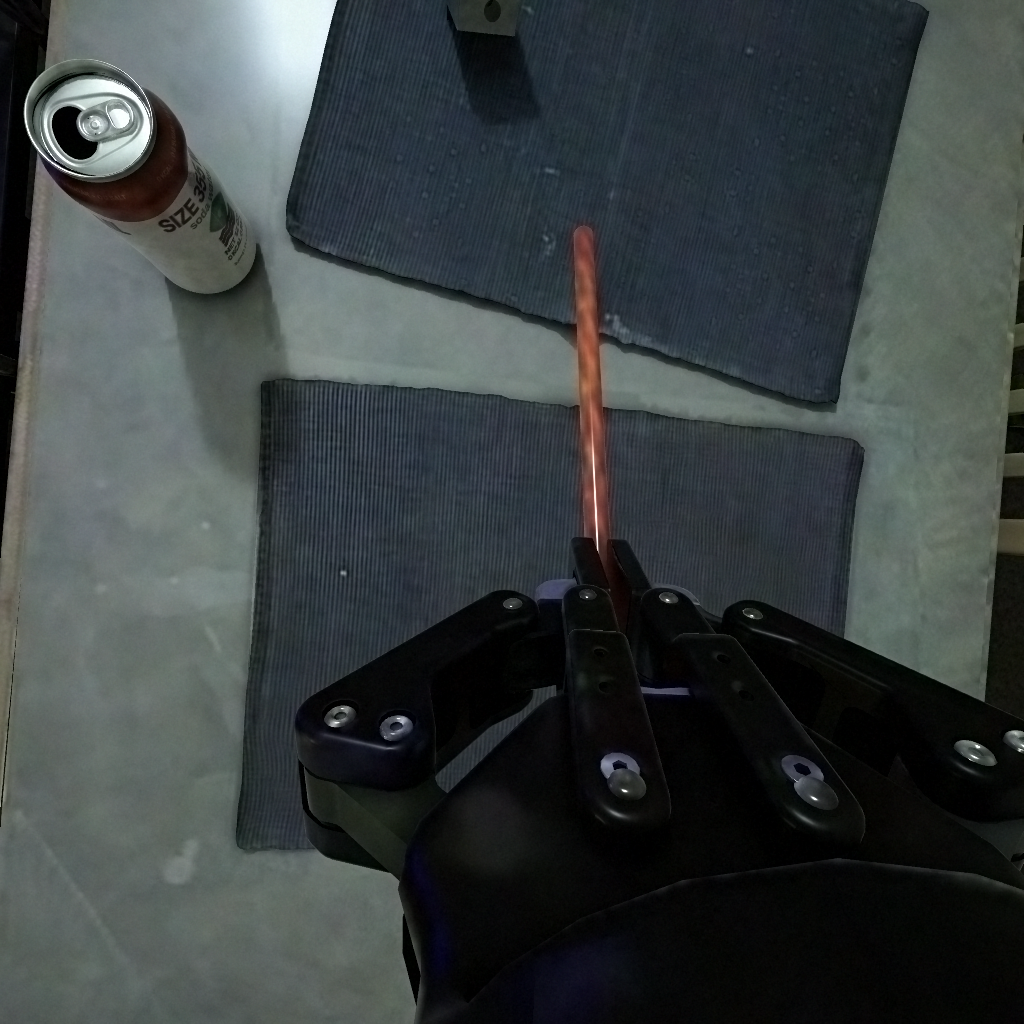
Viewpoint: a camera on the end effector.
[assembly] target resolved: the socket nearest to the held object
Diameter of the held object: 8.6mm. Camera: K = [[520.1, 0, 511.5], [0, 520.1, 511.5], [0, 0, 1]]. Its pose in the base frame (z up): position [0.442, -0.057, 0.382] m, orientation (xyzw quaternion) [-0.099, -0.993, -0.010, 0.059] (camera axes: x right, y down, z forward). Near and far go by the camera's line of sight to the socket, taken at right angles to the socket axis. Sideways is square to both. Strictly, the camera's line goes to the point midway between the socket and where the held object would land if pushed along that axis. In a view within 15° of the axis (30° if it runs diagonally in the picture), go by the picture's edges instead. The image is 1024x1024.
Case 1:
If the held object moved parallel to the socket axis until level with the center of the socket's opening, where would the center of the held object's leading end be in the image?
[481, 9]
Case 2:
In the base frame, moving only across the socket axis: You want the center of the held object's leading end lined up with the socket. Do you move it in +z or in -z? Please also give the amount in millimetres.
1.2 mm -z
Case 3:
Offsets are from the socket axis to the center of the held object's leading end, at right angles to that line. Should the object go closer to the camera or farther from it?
Farther
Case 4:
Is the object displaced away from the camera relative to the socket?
No
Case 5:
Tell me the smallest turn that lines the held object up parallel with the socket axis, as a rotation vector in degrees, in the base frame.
[2, -7, 13]
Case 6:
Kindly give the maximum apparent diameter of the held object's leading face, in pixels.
19
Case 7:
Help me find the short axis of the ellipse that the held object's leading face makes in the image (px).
17
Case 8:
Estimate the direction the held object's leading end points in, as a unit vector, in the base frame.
[-0.25, -0.87, -0.42]
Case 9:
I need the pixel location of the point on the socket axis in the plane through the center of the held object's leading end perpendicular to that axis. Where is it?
[597, 234]
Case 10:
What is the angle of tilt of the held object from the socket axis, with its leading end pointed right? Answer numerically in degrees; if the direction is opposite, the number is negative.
14
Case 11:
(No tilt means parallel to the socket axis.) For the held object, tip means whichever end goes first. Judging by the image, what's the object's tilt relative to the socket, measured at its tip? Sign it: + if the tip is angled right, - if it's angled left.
14°
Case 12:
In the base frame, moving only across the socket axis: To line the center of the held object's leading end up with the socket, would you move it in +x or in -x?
-x
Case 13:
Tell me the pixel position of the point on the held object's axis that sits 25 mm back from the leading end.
[584, 272]
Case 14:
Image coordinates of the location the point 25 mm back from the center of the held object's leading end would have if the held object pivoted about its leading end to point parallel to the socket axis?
[599, 270]
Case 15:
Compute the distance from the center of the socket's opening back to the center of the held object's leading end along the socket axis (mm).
228.3
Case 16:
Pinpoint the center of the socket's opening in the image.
[492, 11]
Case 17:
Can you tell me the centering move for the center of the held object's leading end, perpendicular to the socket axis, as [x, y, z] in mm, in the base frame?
[-7.2, 0.6, -1.2]
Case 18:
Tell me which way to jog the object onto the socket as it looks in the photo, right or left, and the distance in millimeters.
Right, 5.6 millimeters
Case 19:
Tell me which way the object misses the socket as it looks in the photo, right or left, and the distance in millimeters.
Left, 5.6 millimeters
